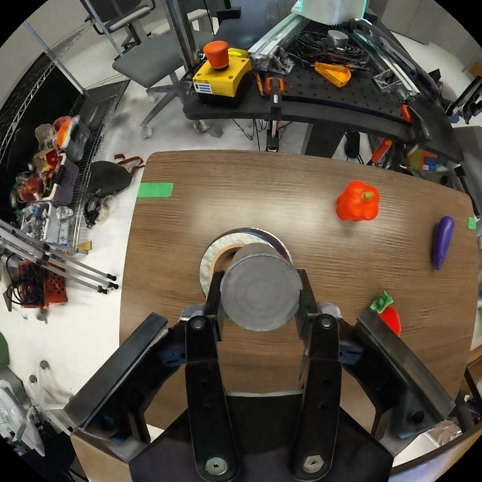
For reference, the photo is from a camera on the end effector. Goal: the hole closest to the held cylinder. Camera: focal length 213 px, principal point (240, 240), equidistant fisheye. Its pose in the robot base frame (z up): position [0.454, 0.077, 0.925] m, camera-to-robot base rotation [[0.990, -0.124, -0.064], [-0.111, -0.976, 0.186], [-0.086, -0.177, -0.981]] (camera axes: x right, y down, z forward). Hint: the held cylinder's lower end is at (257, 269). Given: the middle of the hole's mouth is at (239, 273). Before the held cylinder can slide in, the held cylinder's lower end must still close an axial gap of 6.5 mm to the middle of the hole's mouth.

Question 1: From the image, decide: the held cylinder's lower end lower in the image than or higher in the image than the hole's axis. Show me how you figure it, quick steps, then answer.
Leading end at (257, 269), hole at (239, 273)
Gap along the axis ≈ 6.5 mm
Pushed straight in, it lands at (257, 269)
Its miss has a component of 3.6 px up in the image
Scale that way ≈ 1.21 px/mm
Offset = 3.6 / 1.21 = 3.0 mm
=> higher

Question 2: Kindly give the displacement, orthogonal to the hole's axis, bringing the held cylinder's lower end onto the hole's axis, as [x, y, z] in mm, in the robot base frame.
[-15.1, -1.3, 0.0]

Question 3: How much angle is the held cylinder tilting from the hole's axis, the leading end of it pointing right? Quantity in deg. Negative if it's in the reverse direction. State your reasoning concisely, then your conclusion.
Leading end at (257, 269)
50 mm back along its center line: (260, 287)
If it were straight, that would be at (256, 265)
The difference has a component of 4.0 px right
At about 1.78 px/mm, that's 4.0 / 1.78 = 2.2 mm
Its tail end leans asin(2.2 / 50) = 3° that way, so its leading end points left
=> -3

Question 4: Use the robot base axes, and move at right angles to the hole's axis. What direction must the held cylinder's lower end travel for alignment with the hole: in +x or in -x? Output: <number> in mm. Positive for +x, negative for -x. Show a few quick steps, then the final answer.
Move right ≈ -14.8 mm, along [0.99, -0.11, 0.00]
Move down in the image ≈ 3.0 mm, along [-0.11, -0.99, 0.00]
x: -14.8 × 0.99 + 3.0 × -0.11 = -15.0 mm
=> -15.0

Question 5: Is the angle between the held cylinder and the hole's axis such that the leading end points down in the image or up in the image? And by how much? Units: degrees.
up, 14°

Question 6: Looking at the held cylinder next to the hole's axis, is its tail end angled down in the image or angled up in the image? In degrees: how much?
down, 14°

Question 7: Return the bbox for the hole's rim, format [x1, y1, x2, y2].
[213, 246, 266, 299]

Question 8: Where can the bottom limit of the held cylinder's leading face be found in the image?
(257, 294)

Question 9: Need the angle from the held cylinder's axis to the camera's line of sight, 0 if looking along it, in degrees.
12°

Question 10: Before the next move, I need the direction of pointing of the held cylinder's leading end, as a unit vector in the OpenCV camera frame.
[0.04, -0.07, 1.00]

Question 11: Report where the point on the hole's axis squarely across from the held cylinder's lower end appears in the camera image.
(238, 273)
